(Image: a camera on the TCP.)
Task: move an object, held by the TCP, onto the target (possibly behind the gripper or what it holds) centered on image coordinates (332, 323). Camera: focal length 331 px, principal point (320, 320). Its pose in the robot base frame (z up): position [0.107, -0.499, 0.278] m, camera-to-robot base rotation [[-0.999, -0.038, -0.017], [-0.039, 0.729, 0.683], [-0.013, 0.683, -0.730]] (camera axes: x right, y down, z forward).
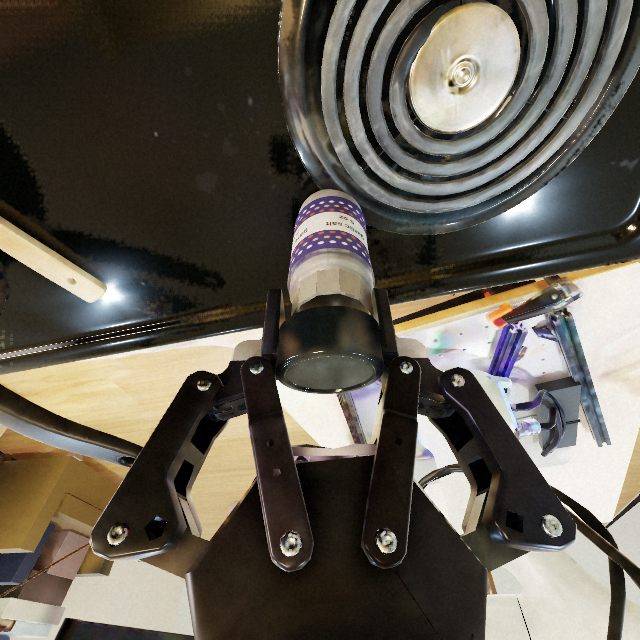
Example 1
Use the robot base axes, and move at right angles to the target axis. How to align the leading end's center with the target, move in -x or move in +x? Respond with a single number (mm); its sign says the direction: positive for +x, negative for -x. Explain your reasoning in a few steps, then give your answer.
Move right ≈ 1.5 mm, along [-1.00, -0.07, 0.00]
Move away from the camera ≈ 2.3 mm, along [-0.07, 1.00, 0.00]
x: 1.5 × -1.0 + 2.3 × -0.07 = -1.7 mm
Answer: -1.7
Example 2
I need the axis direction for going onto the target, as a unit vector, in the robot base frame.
[0.00, 0.00, -1.00]
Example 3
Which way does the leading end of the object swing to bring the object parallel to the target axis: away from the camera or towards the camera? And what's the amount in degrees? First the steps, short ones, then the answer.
Leading end at (329, 332)
20 mm back along its center line: (330, 374)
If it were straight, that would be at (329, 367)
The difference has a component of 7.6 px away from the camera
At about 1.53 px/mm, that's 7.6 / 1.53 = 5.0 mm
Its back end leans asin(5.0 / 20) = 14° that way, so its leading end points towards the camera
Answer: 14° away
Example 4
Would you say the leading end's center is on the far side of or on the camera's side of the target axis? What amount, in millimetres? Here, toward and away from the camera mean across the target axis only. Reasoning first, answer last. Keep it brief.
Leading end at (329, 332), target at (332, 323)
Gap along the axis ≈ 7.9 mm
Pushed straight on, it lands at (329, 320)
Its miss has a component of 3.6 px towards the camera
Scale that way ≈ 1.56 px/mm
Offset = 3.6 / 1.56 = 2.3 mm
Answer: 2.3 mm to the camera's side
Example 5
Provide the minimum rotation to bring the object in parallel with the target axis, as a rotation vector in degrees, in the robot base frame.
[14, 1, 0]
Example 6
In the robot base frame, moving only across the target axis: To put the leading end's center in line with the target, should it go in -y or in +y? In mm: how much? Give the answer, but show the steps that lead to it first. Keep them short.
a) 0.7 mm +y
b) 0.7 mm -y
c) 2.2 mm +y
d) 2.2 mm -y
Move right ≈ 1.5 mm, along [-1.00, -0.07, 0.00]
Move away from the camera ≈ 2.3 mm, along [-0.07, 1.00, 0.00]
y: 1.5 × -0.07 + 2.3 × 1.0 = 2.2 mm
Answer: c
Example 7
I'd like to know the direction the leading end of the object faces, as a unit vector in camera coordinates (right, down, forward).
[0.00, -0.84, 0.54]
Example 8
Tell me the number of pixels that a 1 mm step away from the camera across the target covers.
1.5
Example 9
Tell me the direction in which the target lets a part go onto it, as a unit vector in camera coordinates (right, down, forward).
[0.01, -0.68, 0.73]
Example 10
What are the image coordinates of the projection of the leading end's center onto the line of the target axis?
(332, 336)
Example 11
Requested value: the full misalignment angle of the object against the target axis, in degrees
14
